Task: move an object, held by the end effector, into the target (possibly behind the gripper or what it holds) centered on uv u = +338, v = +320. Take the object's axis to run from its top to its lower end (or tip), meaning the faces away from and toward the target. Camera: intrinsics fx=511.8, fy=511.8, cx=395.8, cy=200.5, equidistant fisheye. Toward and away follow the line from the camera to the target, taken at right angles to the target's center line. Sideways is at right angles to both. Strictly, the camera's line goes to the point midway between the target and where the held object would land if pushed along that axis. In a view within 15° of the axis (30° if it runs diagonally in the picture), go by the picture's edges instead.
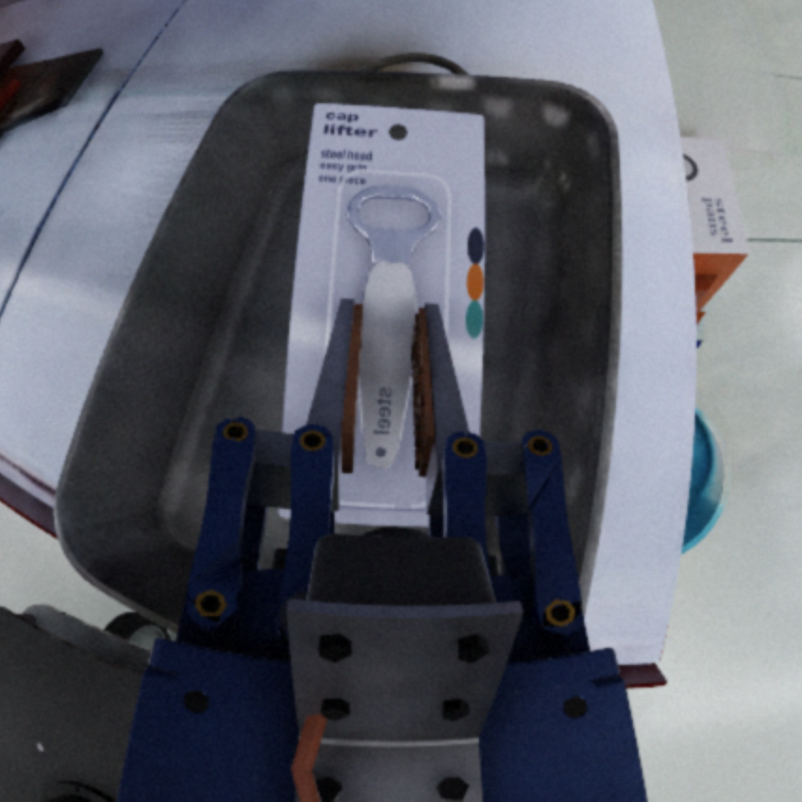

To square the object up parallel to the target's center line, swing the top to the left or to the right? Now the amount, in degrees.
2.1° left

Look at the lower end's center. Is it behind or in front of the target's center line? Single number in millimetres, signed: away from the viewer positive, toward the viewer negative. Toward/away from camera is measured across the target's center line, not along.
-20.6

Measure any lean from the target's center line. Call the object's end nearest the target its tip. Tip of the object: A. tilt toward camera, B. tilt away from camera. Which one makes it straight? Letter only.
A

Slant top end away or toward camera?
away
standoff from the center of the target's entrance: 31.2 mm
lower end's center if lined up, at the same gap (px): (317, 291)
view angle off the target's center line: 26.0°
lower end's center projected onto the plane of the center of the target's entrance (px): (401, 335)
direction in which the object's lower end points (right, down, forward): [-0.05, 0.32, 0.95]
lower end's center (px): (388, 307)
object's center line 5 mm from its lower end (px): (388, 305)
